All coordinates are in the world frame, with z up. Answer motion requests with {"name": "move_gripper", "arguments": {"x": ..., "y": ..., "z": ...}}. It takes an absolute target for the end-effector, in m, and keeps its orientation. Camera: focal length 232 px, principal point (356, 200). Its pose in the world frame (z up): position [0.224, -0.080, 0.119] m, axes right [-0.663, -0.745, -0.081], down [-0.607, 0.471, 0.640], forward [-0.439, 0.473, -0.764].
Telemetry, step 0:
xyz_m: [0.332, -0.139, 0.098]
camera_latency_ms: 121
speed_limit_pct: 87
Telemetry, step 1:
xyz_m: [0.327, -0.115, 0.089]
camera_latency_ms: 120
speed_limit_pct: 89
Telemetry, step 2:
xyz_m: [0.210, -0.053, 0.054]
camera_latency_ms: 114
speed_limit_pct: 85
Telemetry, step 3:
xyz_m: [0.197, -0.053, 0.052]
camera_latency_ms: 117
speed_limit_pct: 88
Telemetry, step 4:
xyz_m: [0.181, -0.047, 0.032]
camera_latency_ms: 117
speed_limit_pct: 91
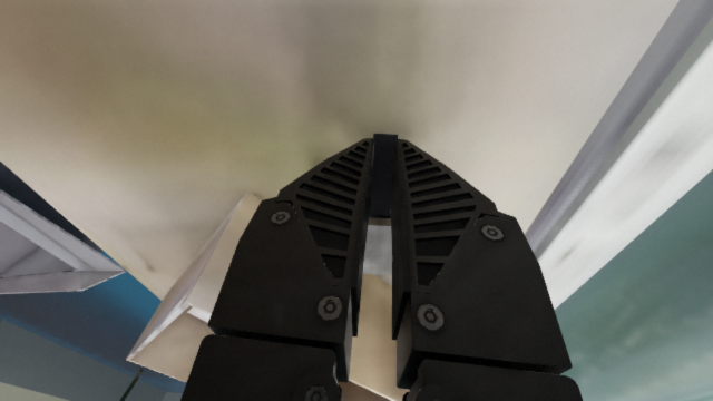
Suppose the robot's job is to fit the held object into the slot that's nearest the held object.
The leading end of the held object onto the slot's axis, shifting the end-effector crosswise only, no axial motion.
{"name": "move_gripper", "arguments": {"x": 0.181, "y": -0.047, "z": 0.032}}

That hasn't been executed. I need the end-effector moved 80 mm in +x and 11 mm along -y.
{"name": "move_gripper", "arguments": {"x": 0.261, "y": -0.058, "z": 0.032}}
